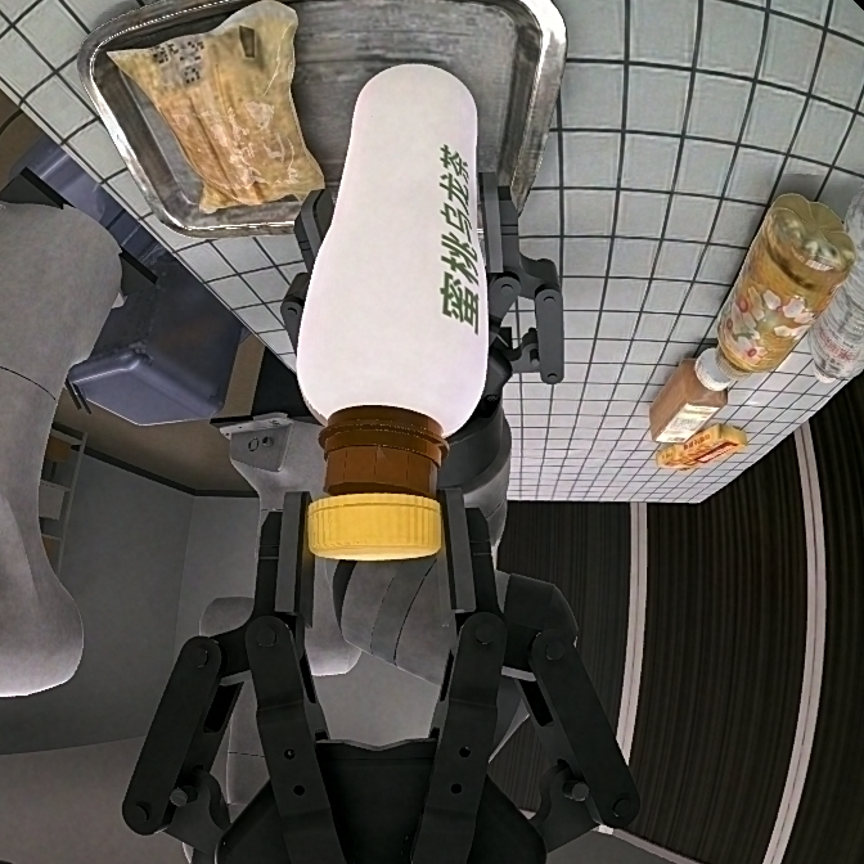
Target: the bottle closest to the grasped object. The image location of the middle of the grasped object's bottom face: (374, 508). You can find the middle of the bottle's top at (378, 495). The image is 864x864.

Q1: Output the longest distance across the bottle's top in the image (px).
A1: 112
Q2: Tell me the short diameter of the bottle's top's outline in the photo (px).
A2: 24
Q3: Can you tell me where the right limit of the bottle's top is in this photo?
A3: (434, 501)
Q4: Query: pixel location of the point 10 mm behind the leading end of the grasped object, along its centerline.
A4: (374, 541)
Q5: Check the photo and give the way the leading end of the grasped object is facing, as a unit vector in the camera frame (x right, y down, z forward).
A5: [-0.02, -0.96, 0.27]
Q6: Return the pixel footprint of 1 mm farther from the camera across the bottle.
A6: 0.7
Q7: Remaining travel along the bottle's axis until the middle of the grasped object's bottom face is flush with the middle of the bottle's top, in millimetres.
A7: 4.0 mm
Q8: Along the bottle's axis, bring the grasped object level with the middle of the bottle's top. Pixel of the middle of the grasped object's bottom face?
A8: (375, 495)
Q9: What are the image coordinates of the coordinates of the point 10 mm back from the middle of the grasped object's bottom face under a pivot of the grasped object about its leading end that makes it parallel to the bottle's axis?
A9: (371, 541)
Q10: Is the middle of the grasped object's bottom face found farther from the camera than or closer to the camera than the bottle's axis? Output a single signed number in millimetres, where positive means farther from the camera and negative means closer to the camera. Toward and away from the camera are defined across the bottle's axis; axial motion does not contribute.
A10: -0.1
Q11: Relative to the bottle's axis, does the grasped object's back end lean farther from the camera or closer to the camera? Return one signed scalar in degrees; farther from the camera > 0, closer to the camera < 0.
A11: -1
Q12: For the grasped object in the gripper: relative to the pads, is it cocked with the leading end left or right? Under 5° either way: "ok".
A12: ok
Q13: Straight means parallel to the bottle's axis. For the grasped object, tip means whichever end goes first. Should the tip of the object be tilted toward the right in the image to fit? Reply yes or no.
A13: yes
